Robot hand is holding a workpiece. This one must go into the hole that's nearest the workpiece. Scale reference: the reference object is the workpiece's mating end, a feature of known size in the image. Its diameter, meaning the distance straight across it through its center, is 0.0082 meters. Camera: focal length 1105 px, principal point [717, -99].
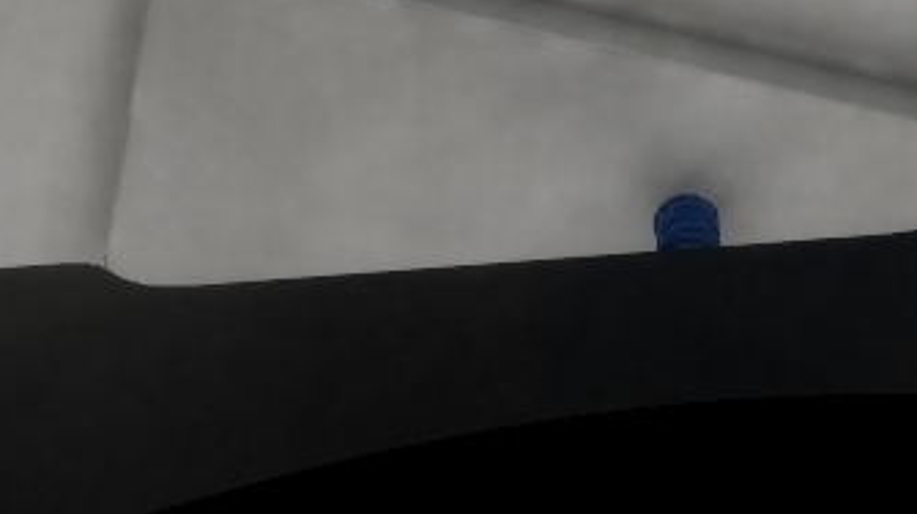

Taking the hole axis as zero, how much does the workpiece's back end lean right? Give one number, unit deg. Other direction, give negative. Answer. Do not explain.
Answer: 0

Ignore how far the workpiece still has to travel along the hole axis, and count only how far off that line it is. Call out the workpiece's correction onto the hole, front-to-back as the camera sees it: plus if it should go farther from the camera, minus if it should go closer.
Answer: +2.6 mm

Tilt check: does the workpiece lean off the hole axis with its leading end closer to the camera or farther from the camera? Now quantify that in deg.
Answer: Closer, 1°

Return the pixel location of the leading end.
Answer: [687, 219]

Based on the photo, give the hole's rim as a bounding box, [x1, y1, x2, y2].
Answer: [654, 195, 718, 253]

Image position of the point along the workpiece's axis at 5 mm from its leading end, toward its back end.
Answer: [688, 239]

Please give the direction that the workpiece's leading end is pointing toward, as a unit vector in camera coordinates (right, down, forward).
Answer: [-0.04, -0.25, 0.97]

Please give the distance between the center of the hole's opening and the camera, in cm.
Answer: 15.8 cm

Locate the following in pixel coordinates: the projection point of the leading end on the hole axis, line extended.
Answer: [687, 236]

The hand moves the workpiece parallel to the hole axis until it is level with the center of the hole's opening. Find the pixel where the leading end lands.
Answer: [687, 207]
